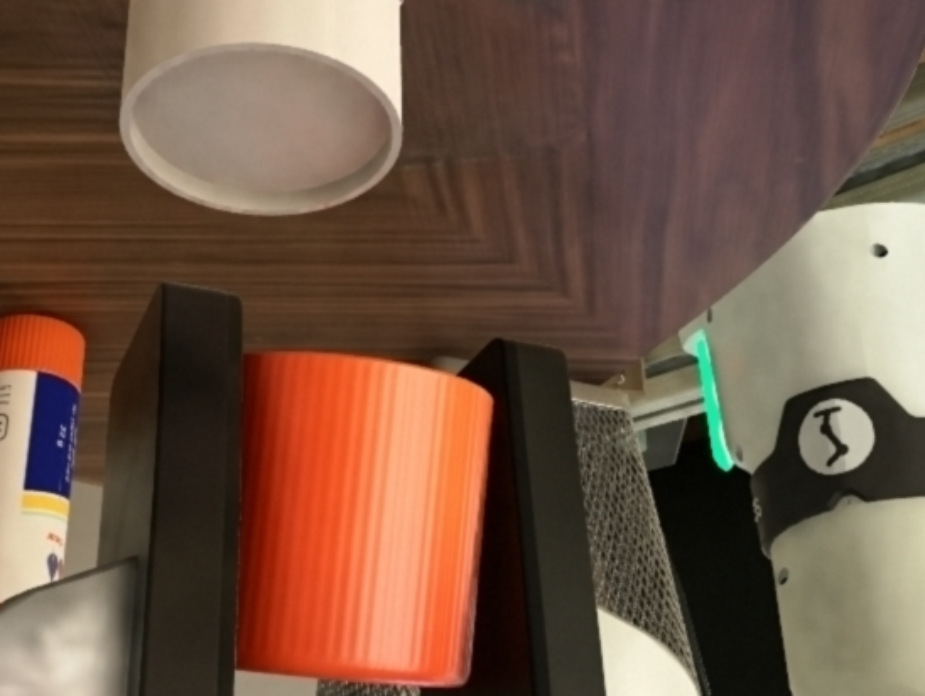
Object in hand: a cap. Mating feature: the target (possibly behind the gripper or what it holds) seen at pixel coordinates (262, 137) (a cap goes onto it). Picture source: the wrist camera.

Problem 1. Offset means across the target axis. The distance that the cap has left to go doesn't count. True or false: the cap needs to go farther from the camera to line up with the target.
False

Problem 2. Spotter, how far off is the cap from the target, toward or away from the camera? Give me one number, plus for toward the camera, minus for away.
-15.3 mm

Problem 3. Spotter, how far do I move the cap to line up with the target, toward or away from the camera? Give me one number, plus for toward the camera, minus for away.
+15.3 mm

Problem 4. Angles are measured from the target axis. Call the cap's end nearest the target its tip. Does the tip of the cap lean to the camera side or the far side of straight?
It leans to the camera side, by 14°.

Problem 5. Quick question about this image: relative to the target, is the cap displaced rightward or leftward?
It's displaced rightward.

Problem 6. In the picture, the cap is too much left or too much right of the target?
Too much right

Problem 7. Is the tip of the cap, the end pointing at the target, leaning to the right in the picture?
Yes
